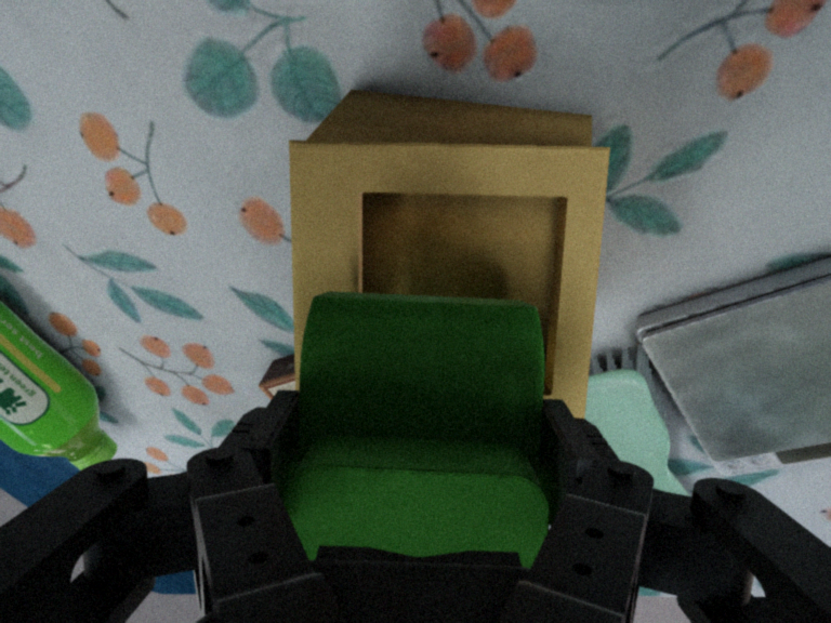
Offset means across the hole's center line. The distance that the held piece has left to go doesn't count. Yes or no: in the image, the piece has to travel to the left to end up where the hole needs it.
No

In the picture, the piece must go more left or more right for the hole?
More right

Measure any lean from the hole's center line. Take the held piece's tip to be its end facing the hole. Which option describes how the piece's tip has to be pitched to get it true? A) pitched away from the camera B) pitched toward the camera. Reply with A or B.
B

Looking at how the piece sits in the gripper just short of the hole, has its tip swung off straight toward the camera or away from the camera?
Its tip has swung 8° away from the camera.

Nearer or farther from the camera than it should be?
farther
